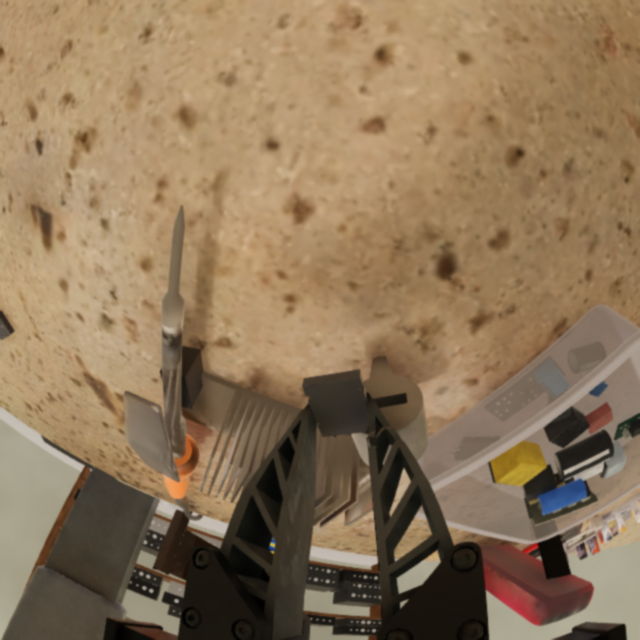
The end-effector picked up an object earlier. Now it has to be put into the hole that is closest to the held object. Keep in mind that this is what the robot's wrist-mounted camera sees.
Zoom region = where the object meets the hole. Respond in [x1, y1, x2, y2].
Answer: [210, 330, 400, 520]
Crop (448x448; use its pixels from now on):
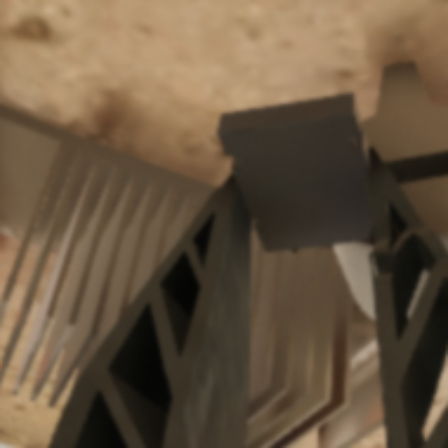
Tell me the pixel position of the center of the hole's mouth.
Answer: x=406, y=170
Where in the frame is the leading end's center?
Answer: x=328, y=247
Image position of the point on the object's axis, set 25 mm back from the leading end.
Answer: x=290, y=131
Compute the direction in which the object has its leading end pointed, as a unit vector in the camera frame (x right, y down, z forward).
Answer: [0.26, 0.86, 0.43]
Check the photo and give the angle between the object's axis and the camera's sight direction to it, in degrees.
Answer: 44°
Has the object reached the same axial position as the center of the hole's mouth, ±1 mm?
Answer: yes
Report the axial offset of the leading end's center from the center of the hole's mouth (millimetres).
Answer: 0 mm
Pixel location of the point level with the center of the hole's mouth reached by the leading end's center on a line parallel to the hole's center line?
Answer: x=329, y=249
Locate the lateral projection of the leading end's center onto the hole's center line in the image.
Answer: x=405, y=168
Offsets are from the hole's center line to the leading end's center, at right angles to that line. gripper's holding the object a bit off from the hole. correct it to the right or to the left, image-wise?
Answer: to the right
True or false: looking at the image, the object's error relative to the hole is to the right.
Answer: False
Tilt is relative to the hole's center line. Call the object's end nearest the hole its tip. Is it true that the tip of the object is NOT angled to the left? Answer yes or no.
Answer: no
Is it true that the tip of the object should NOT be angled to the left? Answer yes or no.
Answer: yes
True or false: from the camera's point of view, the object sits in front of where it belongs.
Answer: True
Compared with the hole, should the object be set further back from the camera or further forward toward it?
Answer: Further back
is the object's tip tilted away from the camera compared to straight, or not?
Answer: no
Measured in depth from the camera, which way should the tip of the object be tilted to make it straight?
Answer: Away from the camera
